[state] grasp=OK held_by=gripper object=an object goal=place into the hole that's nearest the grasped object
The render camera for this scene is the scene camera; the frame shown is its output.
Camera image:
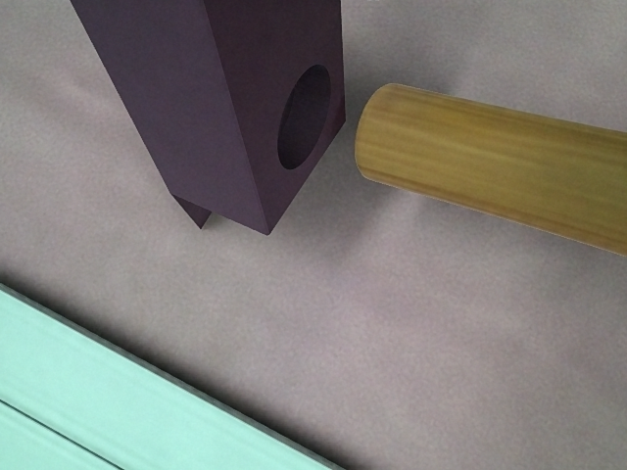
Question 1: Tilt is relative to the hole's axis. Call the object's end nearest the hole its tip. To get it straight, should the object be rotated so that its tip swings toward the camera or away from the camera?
Toward the camera
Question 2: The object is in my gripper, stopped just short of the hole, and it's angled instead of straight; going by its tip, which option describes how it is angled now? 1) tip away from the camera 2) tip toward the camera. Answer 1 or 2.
1
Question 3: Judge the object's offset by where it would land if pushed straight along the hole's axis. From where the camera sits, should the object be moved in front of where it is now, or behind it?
in front
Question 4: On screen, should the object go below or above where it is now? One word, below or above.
below
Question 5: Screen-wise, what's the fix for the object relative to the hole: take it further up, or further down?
Take it further down on the screen.
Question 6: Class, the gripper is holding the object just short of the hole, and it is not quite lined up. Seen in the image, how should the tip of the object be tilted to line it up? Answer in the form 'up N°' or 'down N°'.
up 4°
